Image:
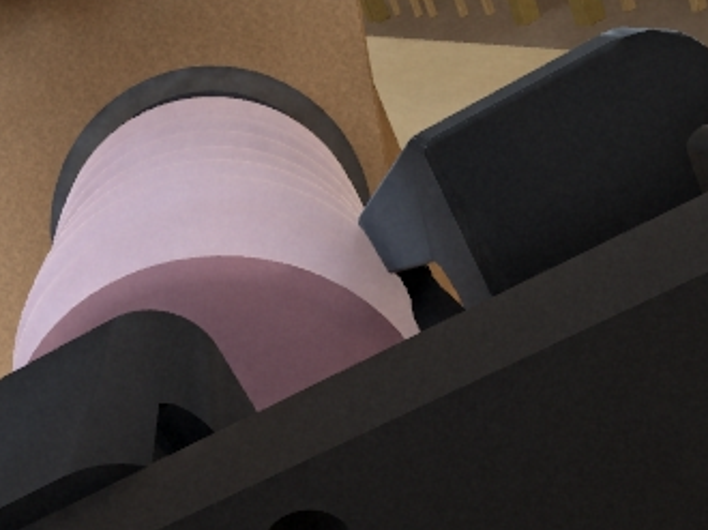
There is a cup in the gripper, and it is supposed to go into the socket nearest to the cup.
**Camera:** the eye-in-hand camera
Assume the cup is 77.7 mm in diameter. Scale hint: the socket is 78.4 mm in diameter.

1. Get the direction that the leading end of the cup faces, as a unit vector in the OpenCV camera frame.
[0.04, -0.36, 0.93]
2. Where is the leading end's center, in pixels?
(211, 249)
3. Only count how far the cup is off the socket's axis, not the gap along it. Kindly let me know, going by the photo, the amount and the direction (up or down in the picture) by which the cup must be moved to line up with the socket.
Up, 8.4 mm
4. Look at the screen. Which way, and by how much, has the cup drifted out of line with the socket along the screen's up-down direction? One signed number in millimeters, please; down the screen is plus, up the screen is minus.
+8.4 mm
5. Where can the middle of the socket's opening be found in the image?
(210, 225)
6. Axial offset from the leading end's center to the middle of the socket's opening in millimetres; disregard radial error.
Unclear from nearly end-on: probably 16 to 40 mm. A side view would settle it.
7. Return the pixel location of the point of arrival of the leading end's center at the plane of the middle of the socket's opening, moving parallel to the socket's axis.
(211, 254)
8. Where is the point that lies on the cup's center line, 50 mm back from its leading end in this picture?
(209, 325)
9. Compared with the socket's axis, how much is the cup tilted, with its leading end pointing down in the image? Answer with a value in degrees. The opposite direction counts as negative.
-22
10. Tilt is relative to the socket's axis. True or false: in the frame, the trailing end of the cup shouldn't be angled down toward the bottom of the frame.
True
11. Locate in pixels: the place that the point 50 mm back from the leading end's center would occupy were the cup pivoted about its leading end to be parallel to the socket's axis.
(210, 229)
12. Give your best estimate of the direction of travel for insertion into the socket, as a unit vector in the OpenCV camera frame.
[0.04, 0.02, 1.00]
